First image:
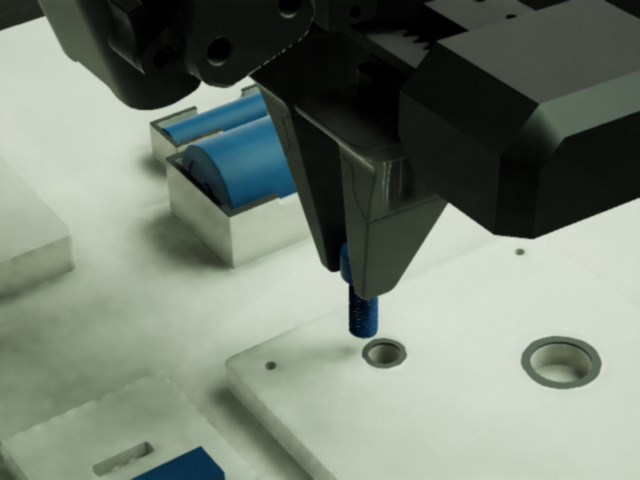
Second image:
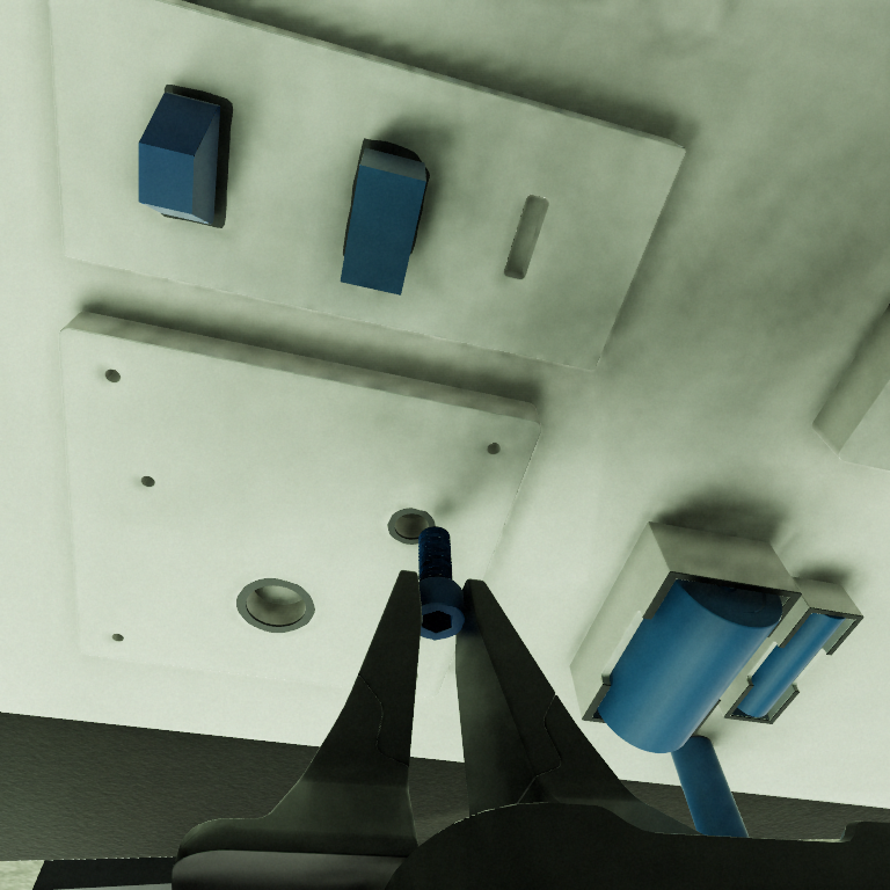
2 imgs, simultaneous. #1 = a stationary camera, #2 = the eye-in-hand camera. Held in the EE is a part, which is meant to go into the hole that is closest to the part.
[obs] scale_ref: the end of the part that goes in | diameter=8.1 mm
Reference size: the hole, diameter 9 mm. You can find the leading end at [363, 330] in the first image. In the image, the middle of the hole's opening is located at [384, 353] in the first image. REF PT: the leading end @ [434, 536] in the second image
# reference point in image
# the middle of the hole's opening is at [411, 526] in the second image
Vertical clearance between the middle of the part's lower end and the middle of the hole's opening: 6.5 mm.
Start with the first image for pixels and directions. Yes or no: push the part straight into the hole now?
No. Shift the part 5.9 mm right and 2.3 mm to the near side. Then slide it straight in.
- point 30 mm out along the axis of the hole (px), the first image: [384, 269]
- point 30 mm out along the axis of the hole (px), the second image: [411, 612]
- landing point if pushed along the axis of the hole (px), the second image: [433, 520]
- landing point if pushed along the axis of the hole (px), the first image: [363, 347]
